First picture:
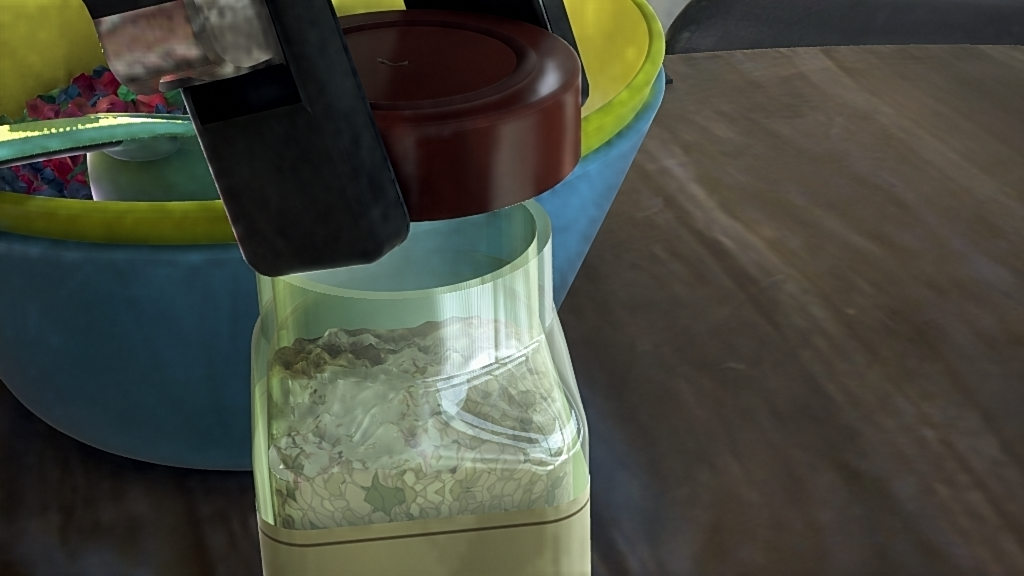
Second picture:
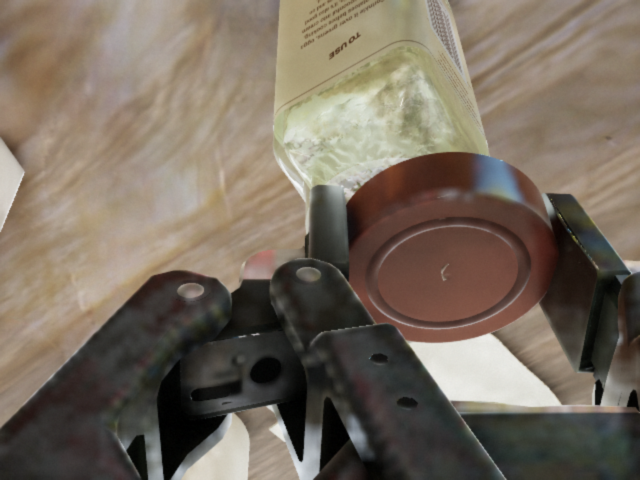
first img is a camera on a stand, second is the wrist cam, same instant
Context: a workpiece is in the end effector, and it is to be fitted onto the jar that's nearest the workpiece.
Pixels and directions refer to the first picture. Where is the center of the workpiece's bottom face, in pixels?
(410, 151)

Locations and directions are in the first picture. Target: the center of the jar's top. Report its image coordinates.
(402, 231)

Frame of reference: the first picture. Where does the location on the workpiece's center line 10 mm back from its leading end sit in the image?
(407, 80)

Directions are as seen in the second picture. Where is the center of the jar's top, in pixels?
(391, 224)

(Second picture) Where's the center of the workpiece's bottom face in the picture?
(440, 233)

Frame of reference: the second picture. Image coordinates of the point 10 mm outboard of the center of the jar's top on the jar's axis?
(394, 257)

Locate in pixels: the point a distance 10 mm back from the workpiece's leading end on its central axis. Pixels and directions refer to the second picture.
(445, 268)

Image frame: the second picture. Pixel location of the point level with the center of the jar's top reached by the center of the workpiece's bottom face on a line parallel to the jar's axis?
(436, 212)

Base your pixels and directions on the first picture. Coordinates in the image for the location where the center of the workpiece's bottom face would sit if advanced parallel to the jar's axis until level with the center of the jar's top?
(413, 198)

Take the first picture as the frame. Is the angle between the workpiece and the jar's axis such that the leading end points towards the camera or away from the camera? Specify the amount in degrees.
0 degrees

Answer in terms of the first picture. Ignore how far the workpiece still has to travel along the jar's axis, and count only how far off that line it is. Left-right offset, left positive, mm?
-2 mm

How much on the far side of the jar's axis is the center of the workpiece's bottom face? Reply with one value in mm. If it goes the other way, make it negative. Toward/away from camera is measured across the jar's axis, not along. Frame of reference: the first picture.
10

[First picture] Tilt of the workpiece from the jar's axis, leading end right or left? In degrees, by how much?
0 degrees

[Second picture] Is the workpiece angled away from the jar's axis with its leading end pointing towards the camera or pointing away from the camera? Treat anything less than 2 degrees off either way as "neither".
neither

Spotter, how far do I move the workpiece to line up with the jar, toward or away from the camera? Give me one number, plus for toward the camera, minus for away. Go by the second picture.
-2 mm

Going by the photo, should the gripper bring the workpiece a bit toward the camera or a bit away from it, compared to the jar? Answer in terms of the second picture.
A bit away from the camera, 2 mm.
